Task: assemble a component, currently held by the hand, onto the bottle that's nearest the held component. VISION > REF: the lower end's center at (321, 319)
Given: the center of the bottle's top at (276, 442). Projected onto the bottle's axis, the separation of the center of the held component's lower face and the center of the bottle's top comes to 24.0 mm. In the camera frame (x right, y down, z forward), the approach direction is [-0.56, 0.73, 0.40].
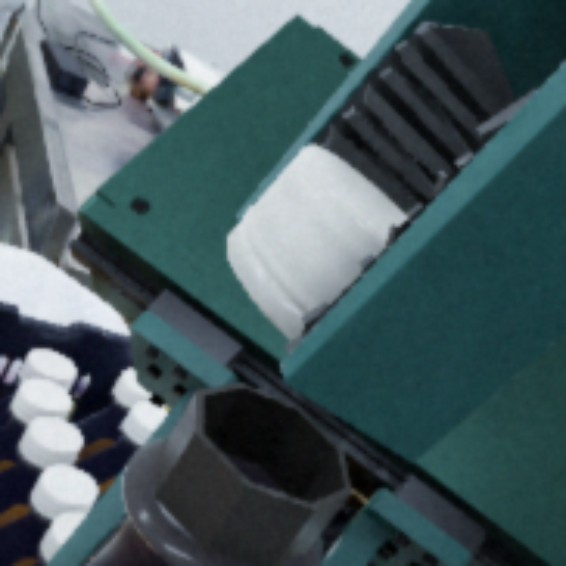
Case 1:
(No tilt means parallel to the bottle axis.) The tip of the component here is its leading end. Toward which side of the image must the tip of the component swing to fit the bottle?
Right

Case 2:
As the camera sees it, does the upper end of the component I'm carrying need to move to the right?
No

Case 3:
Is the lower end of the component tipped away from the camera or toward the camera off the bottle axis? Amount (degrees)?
Toward, 4.2°

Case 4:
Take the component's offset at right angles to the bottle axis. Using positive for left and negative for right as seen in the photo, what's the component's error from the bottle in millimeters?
+5.0 mm

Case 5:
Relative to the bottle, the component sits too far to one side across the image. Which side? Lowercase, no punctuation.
left

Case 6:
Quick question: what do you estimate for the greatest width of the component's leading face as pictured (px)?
243 px

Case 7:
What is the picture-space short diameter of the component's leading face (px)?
67 px

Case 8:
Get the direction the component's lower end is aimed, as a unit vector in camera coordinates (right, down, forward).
[-0.68, 0.66, 0.31]

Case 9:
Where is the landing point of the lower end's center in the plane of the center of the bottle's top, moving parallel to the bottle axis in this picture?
(248, 431)

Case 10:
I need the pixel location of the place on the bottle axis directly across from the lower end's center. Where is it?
(350, 333)

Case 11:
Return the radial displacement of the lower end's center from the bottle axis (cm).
0.54 cm
